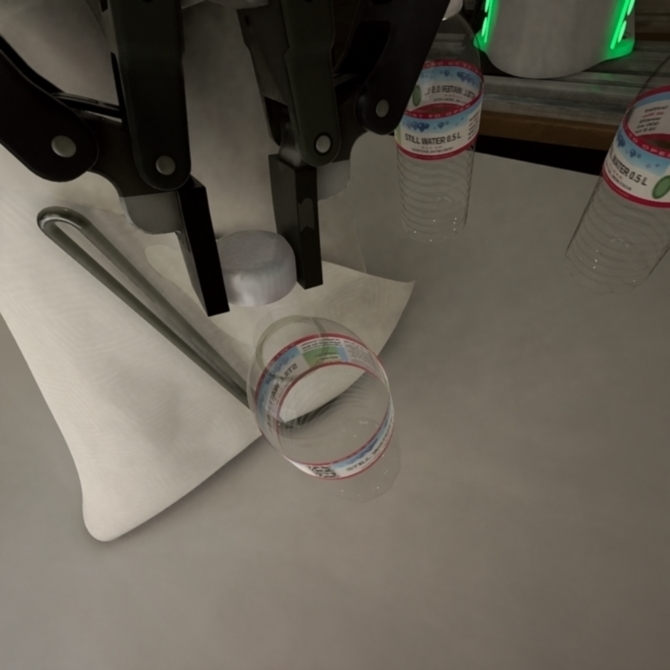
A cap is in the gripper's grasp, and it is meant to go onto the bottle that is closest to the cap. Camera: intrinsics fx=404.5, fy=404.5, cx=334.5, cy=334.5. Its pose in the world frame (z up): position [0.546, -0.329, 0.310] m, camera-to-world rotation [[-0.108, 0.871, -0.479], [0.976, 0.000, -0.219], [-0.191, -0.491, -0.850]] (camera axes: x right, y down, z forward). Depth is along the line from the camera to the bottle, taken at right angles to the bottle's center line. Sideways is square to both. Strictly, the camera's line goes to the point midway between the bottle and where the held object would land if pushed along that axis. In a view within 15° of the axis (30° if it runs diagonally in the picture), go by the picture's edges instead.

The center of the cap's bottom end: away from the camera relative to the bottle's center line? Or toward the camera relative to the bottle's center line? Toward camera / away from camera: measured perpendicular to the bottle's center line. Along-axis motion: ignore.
Away
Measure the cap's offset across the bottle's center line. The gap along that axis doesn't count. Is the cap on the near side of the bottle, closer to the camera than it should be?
No
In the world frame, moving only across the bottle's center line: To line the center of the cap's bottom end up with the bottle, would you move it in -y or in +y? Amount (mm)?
8.1 mm +y
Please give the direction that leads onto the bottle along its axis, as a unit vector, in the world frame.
[0.00, 0.00, -1.00]
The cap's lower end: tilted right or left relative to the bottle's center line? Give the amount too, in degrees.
18° left
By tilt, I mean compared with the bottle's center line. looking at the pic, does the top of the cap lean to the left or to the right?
right
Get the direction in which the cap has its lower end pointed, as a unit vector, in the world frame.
[0.28, -0.18, -0.94]
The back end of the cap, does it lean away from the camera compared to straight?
Yes
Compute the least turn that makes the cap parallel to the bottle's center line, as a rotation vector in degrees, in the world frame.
[11, 17, 0]
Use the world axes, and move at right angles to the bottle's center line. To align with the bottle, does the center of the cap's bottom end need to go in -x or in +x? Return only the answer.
+x
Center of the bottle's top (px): (283, 332)
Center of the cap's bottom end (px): (254, 280)
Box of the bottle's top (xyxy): [252, 305, 314, 361]
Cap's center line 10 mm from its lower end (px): (251, 254)
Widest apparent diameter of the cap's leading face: 85 px
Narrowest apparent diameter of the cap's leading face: 51 px
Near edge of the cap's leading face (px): (271, 304)
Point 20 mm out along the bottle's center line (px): (263, 300)
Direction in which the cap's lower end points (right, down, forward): [-0.03, 0.71, 0.70]
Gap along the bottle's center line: 13.8 mm
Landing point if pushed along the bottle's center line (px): (268, 302)
